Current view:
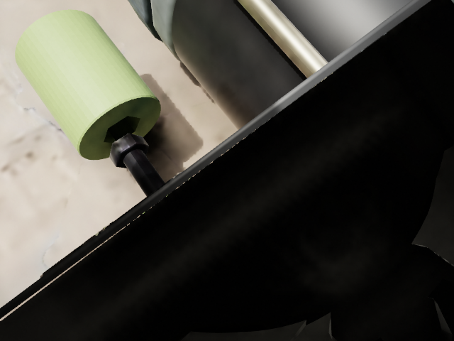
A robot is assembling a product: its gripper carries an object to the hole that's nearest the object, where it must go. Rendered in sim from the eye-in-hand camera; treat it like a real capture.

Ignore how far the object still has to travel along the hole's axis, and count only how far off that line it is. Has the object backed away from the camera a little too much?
Yes

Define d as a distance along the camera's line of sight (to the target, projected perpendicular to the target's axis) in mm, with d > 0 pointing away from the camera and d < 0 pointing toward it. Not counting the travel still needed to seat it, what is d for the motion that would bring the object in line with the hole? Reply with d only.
-4

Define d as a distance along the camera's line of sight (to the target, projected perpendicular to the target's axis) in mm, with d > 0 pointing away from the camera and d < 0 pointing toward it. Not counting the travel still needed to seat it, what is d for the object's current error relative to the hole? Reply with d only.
4

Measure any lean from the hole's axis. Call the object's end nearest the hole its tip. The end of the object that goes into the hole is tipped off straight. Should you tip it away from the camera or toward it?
toward

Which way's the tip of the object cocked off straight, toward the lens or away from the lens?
Away

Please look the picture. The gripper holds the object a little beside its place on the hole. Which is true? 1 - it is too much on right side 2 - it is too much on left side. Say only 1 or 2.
2
